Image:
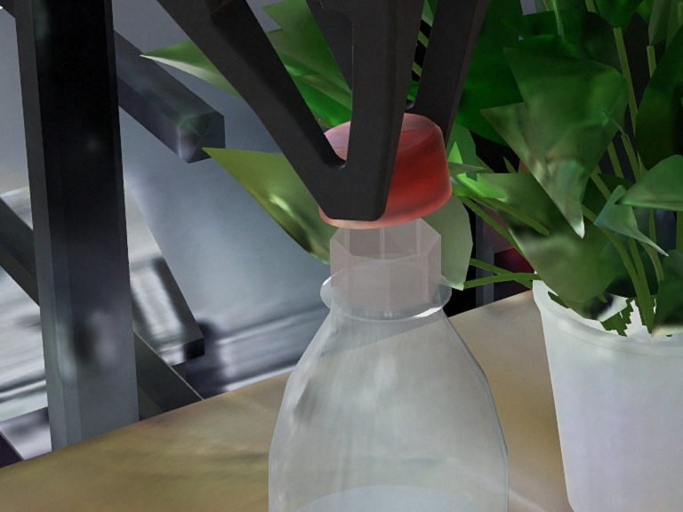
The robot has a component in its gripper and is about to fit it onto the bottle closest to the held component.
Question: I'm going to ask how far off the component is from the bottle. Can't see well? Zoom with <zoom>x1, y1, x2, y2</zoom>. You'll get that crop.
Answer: <zoom>300, 100, 500, 300</zoom>
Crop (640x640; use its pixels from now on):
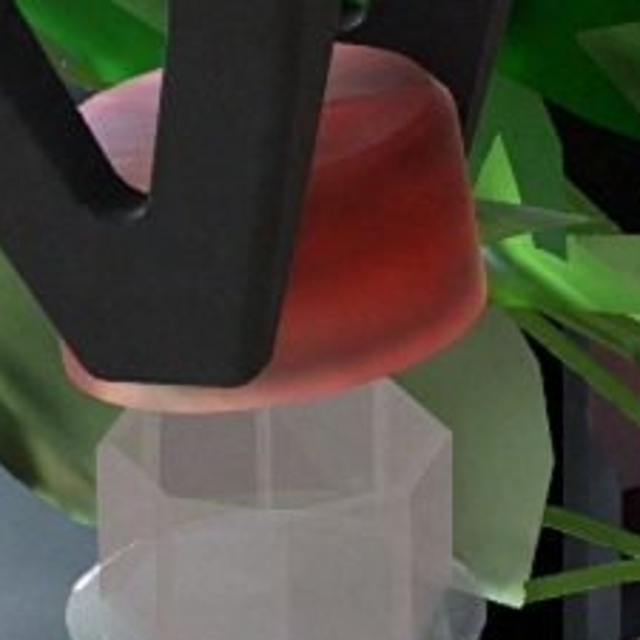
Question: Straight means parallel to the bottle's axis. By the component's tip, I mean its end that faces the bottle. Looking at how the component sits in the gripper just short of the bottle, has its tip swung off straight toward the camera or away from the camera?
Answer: Its tip has swung 4° toward the camera.
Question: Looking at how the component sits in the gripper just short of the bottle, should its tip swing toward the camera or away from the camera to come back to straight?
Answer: Its tip should swing 4° away from the camera.
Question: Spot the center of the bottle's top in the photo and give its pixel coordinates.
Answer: x=274, y=438
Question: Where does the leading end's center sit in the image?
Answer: x=275, y=324
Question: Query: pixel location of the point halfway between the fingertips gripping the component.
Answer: x=277, y=289
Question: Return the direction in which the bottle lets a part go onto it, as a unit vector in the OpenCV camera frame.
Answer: [0.02, 0.89, 0.46]
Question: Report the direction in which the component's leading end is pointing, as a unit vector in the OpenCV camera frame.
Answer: [0.18, 0.90, 0.39]
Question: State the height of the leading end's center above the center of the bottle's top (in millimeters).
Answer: 10.0
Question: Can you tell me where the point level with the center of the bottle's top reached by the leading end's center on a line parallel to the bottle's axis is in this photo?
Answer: x=276, y=440
